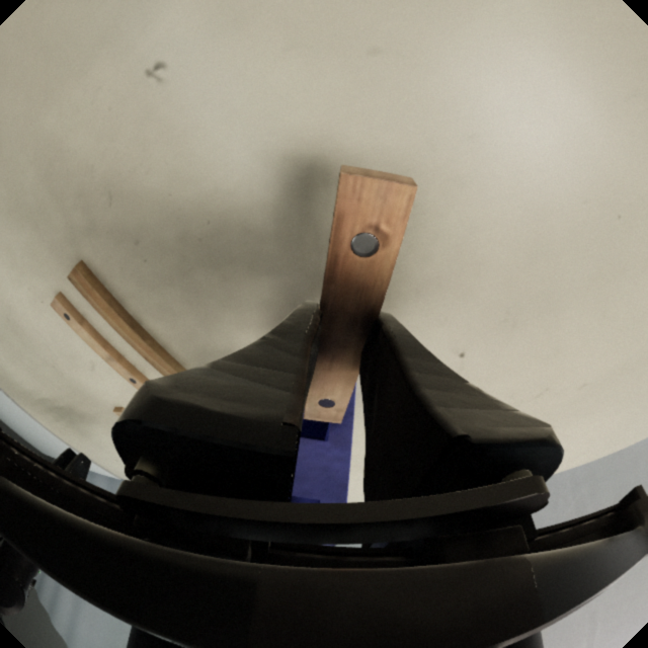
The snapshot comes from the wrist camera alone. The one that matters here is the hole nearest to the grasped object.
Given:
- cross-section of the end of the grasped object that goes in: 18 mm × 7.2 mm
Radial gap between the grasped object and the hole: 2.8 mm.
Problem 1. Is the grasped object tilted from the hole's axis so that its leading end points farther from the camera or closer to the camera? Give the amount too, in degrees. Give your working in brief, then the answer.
Leading end at (322, 415)
50 mm back along its center line: (339, 345)
If it were straight, that would be at (338, 344)
The difference has a component of 0.3 px closer to the camera
At about 2.13 px/mm, that's 0.3 / 2.13 = 0.1 mm
Its rear end leans asin(0.1 / 50) = 0° that way
Answer: 0 degrees

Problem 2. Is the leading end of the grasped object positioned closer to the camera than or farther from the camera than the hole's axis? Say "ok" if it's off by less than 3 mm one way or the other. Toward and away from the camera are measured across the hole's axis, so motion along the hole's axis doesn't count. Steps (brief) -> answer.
Leading end at (322, 415), hole at (304, 425)
Gap along the axis ≈ 2.1 mm
Pushed straight in, it lands at (322, 417)
Its miss has a component of 11.3 px farther from the camera
Scale that way ≈ 1.85 px/mm
Offset = 11.3 / 1.85 = 6.1 mm
Answer: farther

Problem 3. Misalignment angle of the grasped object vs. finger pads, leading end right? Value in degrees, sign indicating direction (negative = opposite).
1

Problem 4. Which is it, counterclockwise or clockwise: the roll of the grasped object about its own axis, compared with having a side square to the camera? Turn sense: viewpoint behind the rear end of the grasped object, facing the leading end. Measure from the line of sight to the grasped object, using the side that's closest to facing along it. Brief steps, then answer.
Across its leading end, its midline runs from (304, 412) to (341, 417)
Square to the camera, that would run from (304, 410) to (341, 419)
So it's rolled about 7° counterclockwise
Answer: counterclockwise

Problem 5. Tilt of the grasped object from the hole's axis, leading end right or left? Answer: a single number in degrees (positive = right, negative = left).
0

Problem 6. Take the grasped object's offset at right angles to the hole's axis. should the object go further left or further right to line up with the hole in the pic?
further left

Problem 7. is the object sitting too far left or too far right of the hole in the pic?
too far right

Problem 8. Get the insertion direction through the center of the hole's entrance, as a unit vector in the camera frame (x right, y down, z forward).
[-0.11, 0.72, 0.69]

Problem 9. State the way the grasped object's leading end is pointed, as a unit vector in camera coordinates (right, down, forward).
[-0.12, 0.71, 0.69]

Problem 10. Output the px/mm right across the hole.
2.2
